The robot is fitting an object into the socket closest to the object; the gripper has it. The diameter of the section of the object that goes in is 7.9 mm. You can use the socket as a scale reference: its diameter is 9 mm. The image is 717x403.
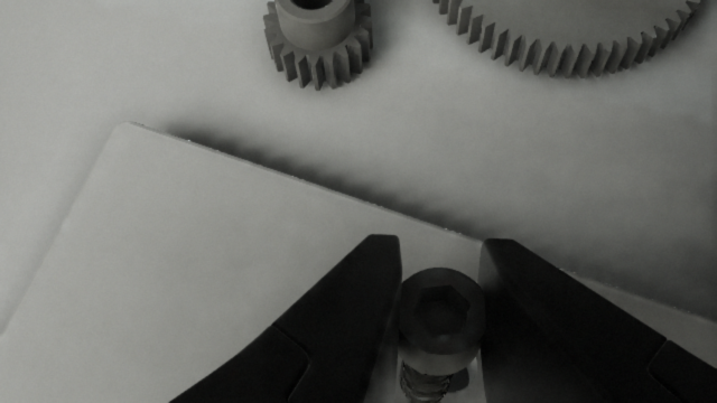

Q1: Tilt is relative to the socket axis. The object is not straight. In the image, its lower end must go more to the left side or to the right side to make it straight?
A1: right

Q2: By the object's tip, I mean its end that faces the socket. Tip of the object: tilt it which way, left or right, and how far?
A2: 2.8° to the right

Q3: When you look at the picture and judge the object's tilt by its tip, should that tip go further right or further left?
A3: The tip should go further right.

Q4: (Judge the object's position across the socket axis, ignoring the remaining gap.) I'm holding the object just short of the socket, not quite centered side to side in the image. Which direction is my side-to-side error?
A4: Leftward.

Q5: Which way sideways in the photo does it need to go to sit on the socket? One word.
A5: right

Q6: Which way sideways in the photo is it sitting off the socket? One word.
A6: left

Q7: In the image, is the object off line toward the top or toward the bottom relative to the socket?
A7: Toward the bottom

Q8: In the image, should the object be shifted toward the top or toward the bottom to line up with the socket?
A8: Toward the top

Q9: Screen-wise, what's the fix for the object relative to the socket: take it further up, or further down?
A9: Take it further up on the screen.

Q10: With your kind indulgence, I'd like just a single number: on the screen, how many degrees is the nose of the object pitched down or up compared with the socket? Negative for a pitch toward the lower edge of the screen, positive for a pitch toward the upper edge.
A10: -9.5°

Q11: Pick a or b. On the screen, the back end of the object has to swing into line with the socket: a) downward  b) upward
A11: a

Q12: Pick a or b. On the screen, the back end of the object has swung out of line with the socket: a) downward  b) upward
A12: b
